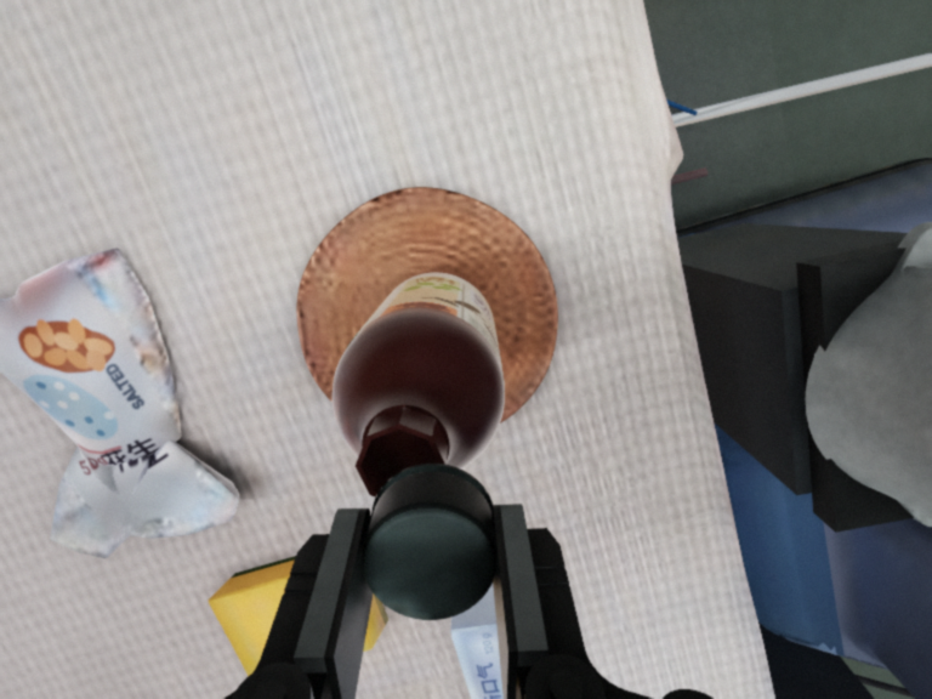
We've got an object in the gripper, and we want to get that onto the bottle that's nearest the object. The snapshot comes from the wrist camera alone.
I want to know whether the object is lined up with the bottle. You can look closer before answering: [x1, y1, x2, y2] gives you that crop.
[310, 350, 570, 610]
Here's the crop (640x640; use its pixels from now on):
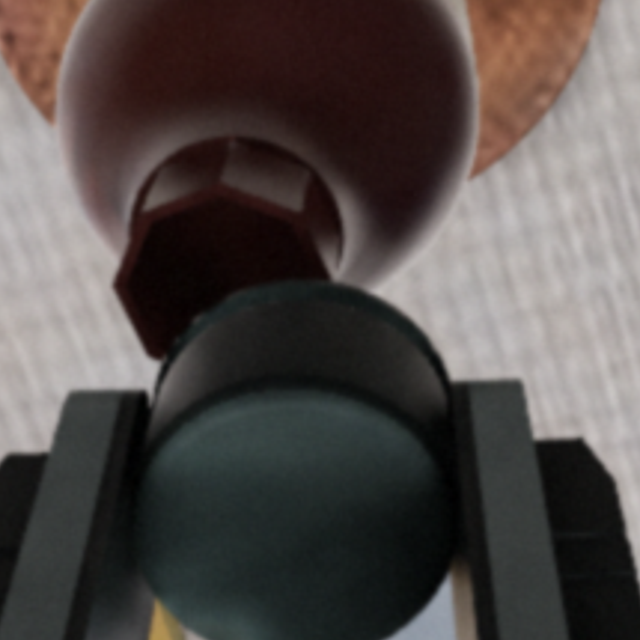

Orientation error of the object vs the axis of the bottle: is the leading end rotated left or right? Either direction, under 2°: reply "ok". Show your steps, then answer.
Leading end at [304, 415]
10 mm back along its center line: [298, 478]
If it were straight, that would be at [297, 476]
The difference has a component of 1.7 px right
At about 10.97 px/mm, that's 1.7 / 10.97 = 0.2 mm
Its back end leans asin(0.2 / 10) = 1° that way, so its leading end points left
Answer: ok

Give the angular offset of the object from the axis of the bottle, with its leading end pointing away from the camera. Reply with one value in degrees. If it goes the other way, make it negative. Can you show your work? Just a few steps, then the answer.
If it were straight, the object would be seen about 32° from end-on
It's seen about 33° from end-on
Its back end leans 33 - 32 = 1° away from the camera, so its leading end points toward the camera
Answer: -1

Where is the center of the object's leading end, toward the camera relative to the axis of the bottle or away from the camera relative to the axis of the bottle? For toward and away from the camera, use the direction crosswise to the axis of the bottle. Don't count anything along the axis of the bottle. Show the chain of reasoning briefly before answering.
Leading end at [304, 415], bottle at [222, 285]
Gap along the axis ≈ 14.3 mm
Pushed straight on, it lands at [312, 342]
Its miss has a component of 40.6 px away from the camera
Scale that way ≈ 8.39 px/mm
Offset = 40.6 / 8.39 = 4.8 mm
Answer: Away

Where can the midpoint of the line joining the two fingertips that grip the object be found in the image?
[298, 510]

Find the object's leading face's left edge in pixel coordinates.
[154, 391]

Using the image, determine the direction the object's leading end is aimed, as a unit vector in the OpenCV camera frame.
[-0.01, -0.27, 0.96]

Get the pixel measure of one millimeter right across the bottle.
9.3
